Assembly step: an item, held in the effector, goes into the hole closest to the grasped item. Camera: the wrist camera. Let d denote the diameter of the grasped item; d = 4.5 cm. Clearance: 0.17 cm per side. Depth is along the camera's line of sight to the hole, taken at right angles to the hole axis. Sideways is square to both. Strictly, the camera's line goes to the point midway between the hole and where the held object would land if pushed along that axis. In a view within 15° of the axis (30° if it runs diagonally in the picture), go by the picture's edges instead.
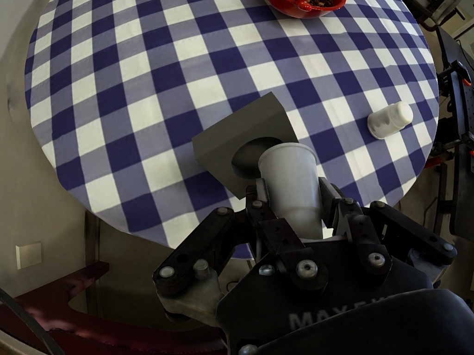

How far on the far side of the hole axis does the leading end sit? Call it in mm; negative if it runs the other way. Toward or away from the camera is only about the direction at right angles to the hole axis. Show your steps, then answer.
Leading end at (287, 162), hole at (259, 159)
Gap along the axis ≈ 15.9 mm
Pushed straight in, it lands at (279, 148)
Its miss has a component of 1.1 px to the near side
Scale that way ≈ 0.8 px/mm
Offset = 1.1 / 0.8 = 1.4 mm
=> -1.4
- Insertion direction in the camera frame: [-0.24, -0.74, 0.62]
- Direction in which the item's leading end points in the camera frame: [0.01, -0.82, 0.57]
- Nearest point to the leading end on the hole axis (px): (266, 173)
